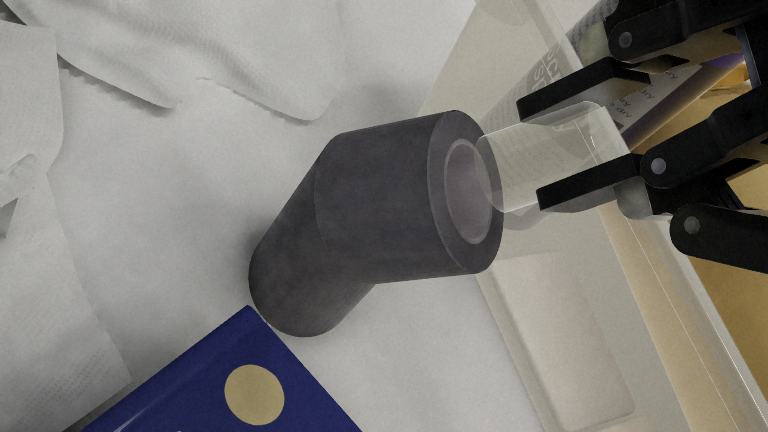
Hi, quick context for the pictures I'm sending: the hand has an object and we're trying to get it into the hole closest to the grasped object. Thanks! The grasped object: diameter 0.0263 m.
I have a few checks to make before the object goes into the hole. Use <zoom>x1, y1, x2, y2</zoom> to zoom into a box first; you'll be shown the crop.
<zoom>440, 20, 700, 280</zoom>
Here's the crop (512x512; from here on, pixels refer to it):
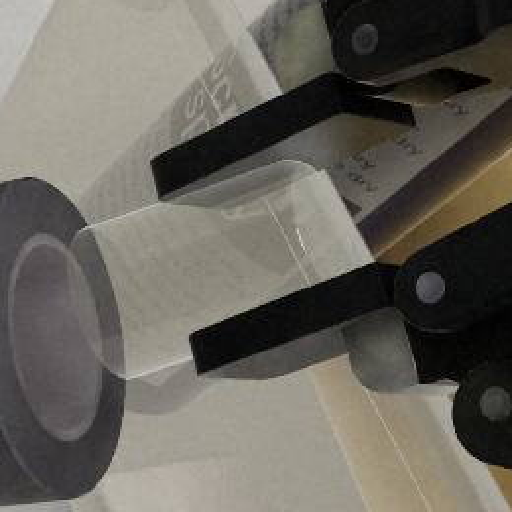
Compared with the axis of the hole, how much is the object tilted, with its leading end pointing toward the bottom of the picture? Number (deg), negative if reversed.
9
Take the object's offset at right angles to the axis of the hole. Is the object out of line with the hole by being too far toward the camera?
No
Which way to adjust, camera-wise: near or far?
Near.
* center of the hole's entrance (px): (57, 337)
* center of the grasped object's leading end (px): (109, 303)
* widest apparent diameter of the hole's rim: 188 px
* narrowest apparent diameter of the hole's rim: 82 px
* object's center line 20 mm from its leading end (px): (216, 267)
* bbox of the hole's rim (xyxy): [13, 244, 98, 430]
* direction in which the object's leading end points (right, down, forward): [-0.80, 0.27, 0.54]
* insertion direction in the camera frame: [-0.85, 0.12, 0.51]
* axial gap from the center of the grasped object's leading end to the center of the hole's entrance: 3 mm
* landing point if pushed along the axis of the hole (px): (90, 306)
